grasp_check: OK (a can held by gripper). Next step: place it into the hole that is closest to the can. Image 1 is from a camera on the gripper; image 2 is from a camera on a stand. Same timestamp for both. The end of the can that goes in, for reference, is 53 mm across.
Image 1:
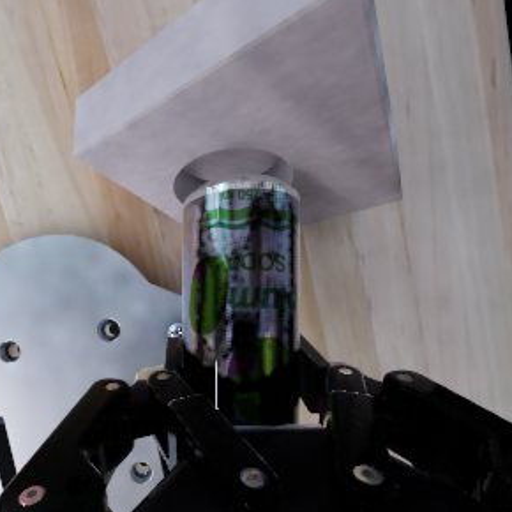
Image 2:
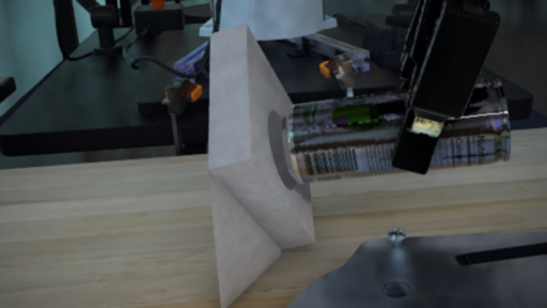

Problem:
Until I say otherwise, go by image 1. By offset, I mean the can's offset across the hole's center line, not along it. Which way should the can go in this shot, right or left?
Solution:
It should go left.
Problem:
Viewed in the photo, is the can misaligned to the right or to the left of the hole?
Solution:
Right
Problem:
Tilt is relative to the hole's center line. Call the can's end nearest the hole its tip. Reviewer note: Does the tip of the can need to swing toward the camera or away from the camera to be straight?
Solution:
The tip needs to swing 7° away from the camera.
